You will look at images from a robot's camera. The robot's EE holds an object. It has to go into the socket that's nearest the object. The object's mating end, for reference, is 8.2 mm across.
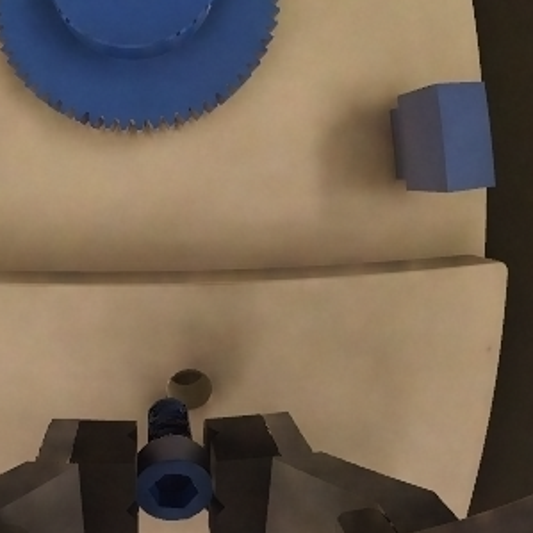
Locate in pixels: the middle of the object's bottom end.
(167,414)
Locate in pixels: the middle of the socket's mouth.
(189,390)
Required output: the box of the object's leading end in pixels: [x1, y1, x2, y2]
[147, 396, 187, 431]
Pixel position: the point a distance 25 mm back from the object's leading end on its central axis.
(172,480)
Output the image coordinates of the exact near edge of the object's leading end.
(165,396)
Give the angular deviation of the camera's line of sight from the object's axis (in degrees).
27°
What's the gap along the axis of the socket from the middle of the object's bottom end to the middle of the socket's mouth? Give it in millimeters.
1.7 mm
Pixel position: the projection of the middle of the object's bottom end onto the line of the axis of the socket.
(189,393)
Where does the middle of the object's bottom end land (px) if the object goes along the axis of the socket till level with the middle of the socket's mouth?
(167,410)
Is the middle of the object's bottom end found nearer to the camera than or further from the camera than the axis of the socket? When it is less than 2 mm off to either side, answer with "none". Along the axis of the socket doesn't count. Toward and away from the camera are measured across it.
further
